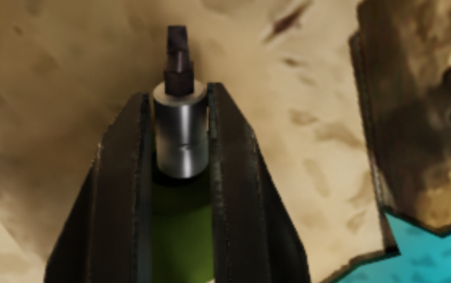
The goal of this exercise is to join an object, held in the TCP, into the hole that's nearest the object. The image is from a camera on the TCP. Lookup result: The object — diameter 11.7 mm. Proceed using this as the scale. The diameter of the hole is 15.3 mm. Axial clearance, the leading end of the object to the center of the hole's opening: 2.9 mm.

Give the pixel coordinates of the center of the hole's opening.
[175, 165]
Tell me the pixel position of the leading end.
[182, 163]
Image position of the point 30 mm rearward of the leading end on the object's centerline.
[177, 47]
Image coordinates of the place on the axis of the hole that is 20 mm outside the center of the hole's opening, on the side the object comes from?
[171, 93]
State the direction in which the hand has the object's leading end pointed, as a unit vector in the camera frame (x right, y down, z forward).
[0.02, 0.93, 0.35]
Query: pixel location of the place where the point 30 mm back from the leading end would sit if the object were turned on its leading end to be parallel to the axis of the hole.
[177, 48]
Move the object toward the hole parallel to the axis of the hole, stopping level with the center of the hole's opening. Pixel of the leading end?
[183, 173]
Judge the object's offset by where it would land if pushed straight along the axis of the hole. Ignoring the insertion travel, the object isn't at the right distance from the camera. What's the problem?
It's too close to the camera.
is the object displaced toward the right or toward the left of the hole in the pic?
toward the right
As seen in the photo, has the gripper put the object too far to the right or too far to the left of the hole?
It has put it too far to the right.
